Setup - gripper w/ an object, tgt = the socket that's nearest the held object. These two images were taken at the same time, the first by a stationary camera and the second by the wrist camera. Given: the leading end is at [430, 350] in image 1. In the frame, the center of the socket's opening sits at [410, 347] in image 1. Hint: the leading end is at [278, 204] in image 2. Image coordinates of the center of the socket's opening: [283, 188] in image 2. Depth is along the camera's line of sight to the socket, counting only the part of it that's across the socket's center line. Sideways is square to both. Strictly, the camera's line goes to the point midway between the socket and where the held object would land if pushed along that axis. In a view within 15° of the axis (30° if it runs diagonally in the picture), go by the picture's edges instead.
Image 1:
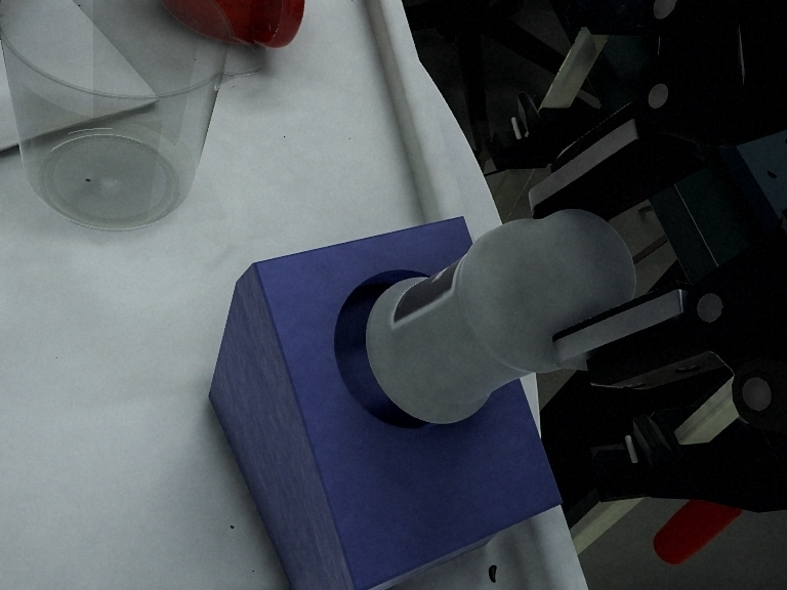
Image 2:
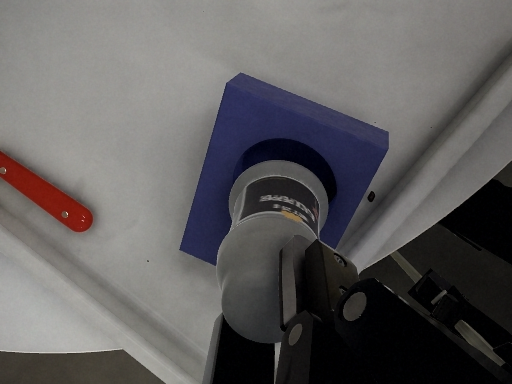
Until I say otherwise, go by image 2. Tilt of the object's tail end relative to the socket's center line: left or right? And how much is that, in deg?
8 degrees right
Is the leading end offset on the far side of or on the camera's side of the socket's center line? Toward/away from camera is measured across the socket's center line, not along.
Far side
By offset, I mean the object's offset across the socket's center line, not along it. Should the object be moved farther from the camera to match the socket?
No
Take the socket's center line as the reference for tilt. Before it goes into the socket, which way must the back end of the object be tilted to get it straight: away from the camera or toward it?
The back end must be tilted 4° away from the camera.
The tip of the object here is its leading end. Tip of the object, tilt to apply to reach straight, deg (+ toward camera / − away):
4°
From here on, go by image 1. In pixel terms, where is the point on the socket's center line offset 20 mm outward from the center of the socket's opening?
[439, 333]
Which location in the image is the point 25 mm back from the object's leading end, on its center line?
[479, 323]
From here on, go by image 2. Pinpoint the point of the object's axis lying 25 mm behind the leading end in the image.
[274, 234]
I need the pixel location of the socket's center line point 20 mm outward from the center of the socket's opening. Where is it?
[273, 209]
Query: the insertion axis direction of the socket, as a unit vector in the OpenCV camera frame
[0.26, -0.45, 0.85]
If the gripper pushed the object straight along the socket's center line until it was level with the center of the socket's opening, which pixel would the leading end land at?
[282, 194]
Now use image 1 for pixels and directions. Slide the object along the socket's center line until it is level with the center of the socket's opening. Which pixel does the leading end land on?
[416, 356]
